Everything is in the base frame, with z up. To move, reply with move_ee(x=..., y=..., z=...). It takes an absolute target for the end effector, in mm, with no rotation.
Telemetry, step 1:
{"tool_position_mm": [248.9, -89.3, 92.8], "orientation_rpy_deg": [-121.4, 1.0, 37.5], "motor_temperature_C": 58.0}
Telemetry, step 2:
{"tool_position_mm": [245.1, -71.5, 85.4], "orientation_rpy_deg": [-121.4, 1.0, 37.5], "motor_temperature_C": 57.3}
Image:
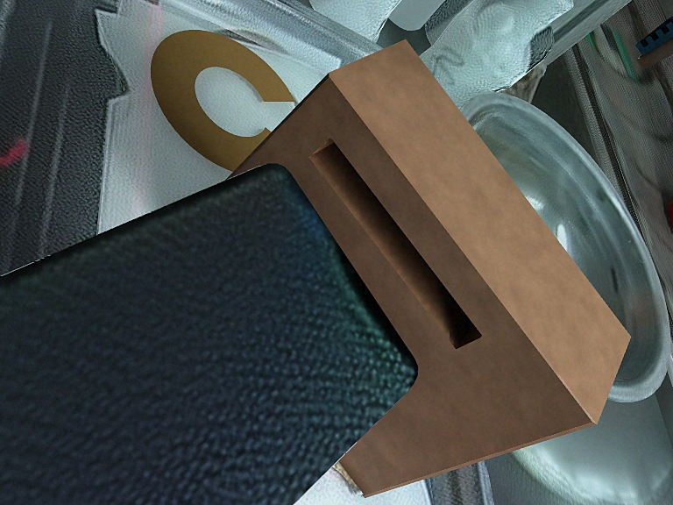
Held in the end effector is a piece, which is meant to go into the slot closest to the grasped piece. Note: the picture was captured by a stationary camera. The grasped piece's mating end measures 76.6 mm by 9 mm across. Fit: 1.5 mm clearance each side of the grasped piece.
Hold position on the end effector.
move_ee(x=245.1, y=-71.5, z=85.4)

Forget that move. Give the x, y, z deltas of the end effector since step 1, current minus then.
[-3.8, 17.8, -7.4]

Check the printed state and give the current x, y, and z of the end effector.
[245.1, -71.5, 85.4]
